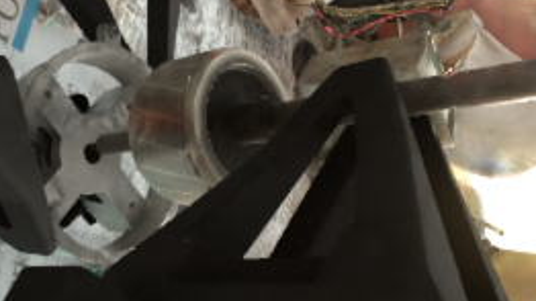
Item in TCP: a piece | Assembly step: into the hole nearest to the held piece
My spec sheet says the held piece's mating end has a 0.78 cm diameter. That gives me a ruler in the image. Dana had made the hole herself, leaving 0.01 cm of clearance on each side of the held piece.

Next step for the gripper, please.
Swing the piece's tail end 8° away from the viewer, pivoting on its leading end. Shift the piece 2.5 mm toward the bottom of the picture and 4.5 mm away from the viewer. Then slide it straight in.
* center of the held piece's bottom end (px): (105, 144)
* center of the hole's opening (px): (92, 153)
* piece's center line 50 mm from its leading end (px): (204, 129)
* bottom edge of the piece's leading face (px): (106, 155)
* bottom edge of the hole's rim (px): (94, 164)
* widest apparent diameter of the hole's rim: 22 px
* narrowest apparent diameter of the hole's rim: 17 px
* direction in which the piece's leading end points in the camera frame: [-0.78, 0.15, 0.60]
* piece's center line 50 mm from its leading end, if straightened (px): (218, 124)
